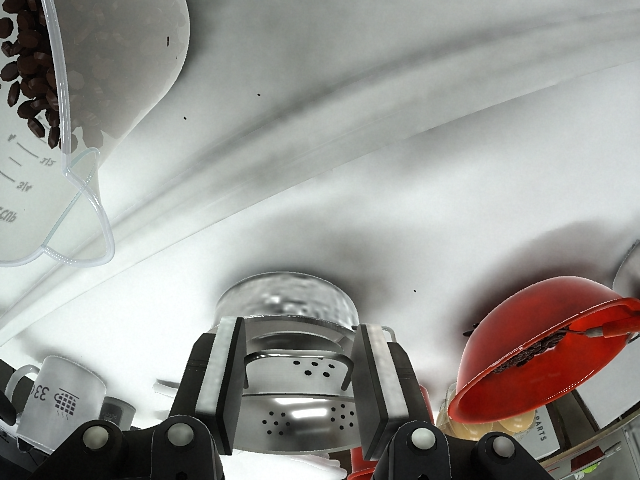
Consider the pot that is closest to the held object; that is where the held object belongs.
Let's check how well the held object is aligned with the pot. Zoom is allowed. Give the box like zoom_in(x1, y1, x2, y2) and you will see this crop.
zoom_in(150, 170, 460, 480)
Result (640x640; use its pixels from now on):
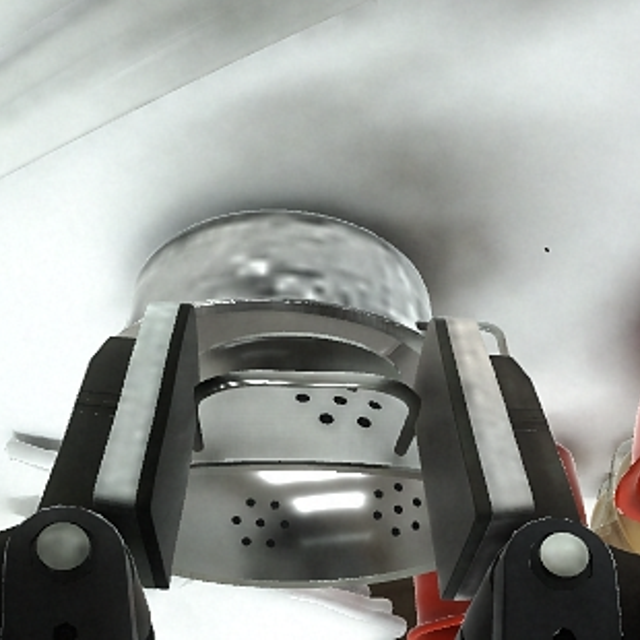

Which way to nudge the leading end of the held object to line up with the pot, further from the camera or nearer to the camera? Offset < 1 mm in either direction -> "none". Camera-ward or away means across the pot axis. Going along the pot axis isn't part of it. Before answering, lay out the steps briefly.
Leading end at [291, 392], pot at [277, 409]
Gap along the axis ≈ 3.7 mm
Pushed straight in, it lands at [291, 380]
Its miss has a component of 29.9 px nearer to the camera
Scale that way ≈ 1.82 px/mm
Offset = 29.9 / 1.82 = 16.4 mm
Answer: further

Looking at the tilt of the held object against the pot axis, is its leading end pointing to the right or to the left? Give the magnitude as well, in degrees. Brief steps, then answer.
Leading end at [291, 392]
30 mm back along its center line: [292, 503]
If it were straight, that would be at [289, 502]
The difference has a component of 2.5 px to the right
At about 4.39 px/mm, that's 2.5 / 4.39 = 0.6 mm
Its back end leans asin(0.6 / 30) = 1° that way, so its leading end points to the left
Answer: left, 1°
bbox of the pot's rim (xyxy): [113, 314, 442, 471]
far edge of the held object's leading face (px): [289, 437]
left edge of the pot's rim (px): [115, 397]
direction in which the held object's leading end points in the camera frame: [-0.05, -0.65, 0.76]
